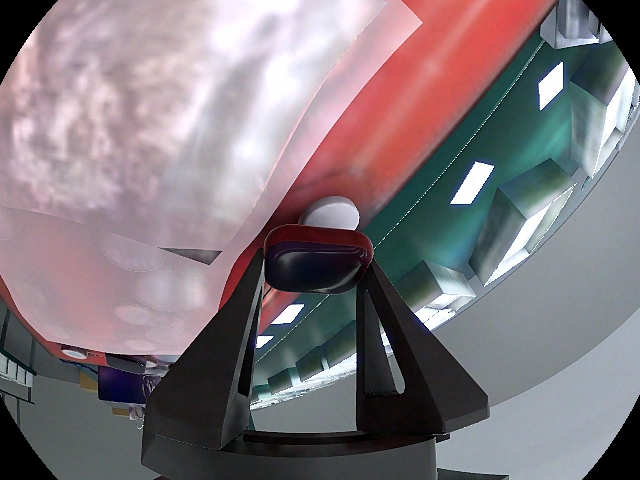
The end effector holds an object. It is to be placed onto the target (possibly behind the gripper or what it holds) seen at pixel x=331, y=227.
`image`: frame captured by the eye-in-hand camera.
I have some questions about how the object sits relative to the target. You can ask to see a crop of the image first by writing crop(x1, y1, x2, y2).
crop(210, 180, 380, 350)
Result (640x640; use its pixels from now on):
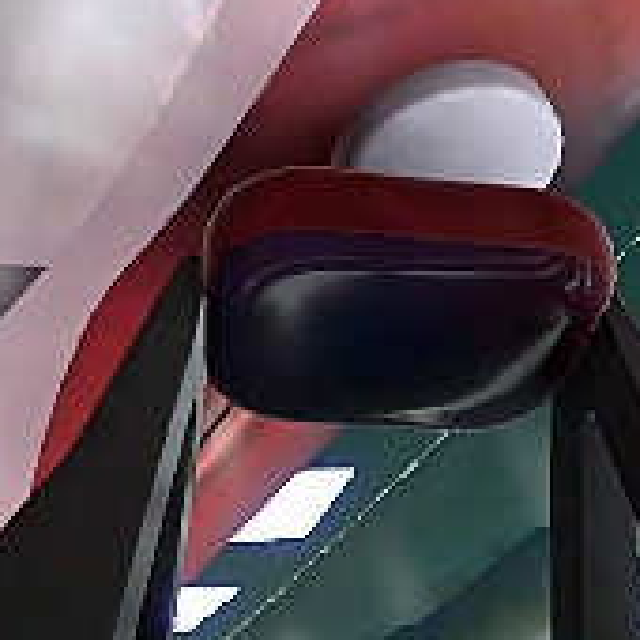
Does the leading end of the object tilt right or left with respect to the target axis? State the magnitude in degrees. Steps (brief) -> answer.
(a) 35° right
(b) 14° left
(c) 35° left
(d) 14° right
Leading end at (396, 271)
10 mm back along its center line: (398, 344)
If it were straight, that would be at (422, 341)
The difference has a component of 22.5 px left
At about 9.05 px/mm, that's 22.5 / 9.05 = 2.5 mm
Its rear end leans asin(2.5 / 10) = 14° that way, so its leading end points right
So: d
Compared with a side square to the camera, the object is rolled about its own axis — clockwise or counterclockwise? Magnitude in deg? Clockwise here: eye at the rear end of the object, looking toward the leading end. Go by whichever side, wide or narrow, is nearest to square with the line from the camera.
clockwise, 10°
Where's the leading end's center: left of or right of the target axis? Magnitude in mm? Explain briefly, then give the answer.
Leading end at (396, 271), target at (455, 178)
Gap along the axis ≈ 11.5 mm
Pushed straight on, it lands at (369, 199)
Its miss has a component of 87.7 px left
Scale that way ≈ 8.01 px/mm
Offset = 87.7 / 8.01 = 10.9 mm
So: left, 10.9 mm
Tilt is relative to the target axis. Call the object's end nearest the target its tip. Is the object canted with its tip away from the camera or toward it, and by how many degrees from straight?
Tip away from the camera, 5°
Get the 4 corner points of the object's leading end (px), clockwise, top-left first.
(229, 147), (607, 185), (519, 361), (223, 341)
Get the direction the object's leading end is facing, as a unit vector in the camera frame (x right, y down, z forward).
[-0.04, -0.77, 0.64]
